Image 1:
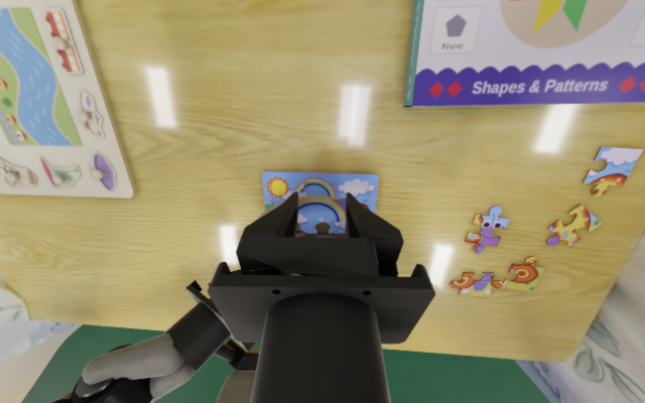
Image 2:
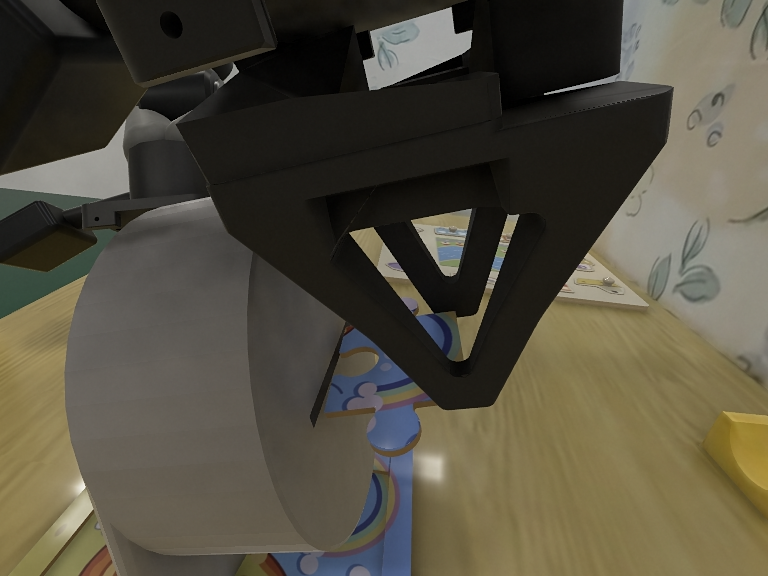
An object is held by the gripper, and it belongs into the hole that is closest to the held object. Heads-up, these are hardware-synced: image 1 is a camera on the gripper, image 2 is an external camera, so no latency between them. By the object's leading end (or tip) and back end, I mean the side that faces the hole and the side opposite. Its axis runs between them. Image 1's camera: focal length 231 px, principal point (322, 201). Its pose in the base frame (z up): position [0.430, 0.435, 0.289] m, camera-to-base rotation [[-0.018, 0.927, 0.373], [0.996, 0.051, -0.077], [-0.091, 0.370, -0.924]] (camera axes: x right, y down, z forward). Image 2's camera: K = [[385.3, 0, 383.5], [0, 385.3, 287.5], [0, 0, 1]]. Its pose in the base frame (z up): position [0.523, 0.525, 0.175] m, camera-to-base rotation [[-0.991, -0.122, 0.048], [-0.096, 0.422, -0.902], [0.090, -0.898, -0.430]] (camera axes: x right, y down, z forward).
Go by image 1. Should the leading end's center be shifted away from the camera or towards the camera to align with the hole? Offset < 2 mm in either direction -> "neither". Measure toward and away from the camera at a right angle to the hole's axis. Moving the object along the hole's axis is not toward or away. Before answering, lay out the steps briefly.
Image 1: leading end at (322, 232), hole at (310, 232)
Image 2: leading end at (337, 366), hole at (338, 349)
Let g be the gap along the axis, d the offset away from image 1's camera, and s the offset to the right in image 1
s ≈ 11.9 mm
In image 1 it looks -0.6 mm out along the axis: 0.69 g + 0.72 d - 0.03 s = -0.6
In image 2 it looks -1.1 mm out along the axis: 0.95 g + 0.19 d - 0.23 s = -1.1
Solving: g = 2.2 mm, d = -2.5 mm
Answer: away
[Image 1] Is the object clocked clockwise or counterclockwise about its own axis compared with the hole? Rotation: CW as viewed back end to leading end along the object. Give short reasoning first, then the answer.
Across its leading end, its midline runs from (301, 232) to (344, 232)
Matched to the hole, that would run from (301, 231) to (344, 234)
So it's rolled about 6° counterclockwise
Answer: counterclockwise
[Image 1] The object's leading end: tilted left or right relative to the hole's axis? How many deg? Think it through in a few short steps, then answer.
Leading end at (322, 232)
30 mm back along its center line: (322, 209)
If it were straight, that would be at (322, 209)
The difference has a component of 0.4 px left
At about 1.12 px/mm, that's 0.4 / 1.12 = 0.4 mm
Its back end leans asin(0.4 / 30) = 1° that way, so its leading end points right
Answer: 1° right
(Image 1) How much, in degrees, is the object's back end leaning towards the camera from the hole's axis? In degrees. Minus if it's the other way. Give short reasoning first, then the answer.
If it were straight, the object would be seen about 43° from end-on
It's seen about 42° from end-on
Its back end leans 43 - 42 = 1° towards the camera, so its leading end points away from the camera
Answer: 1
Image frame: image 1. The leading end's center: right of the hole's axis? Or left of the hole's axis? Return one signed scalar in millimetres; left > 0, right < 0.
-11.9
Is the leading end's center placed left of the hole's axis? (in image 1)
no
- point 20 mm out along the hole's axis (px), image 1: (309, 217)
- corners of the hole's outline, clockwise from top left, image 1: (274, 228), (348, 233), (348, 237), (273, 231)
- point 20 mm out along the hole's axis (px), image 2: (391, 342)
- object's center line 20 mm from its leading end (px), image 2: (394, 358)
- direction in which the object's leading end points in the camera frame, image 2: [-0.97, 0.17, 0.17]
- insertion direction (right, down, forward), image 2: [-0.97, 0.14, 0.17]
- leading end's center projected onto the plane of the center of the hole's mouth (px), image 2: (330, 367)
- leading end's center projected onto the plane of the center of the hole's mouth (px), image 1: (322, 234)
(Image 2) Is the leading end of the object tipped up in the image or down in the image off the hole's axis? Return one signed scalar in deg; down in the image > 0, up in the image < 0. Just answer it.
1
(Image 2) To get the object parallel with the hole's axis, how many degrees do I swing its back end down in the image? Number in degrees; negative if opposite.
1
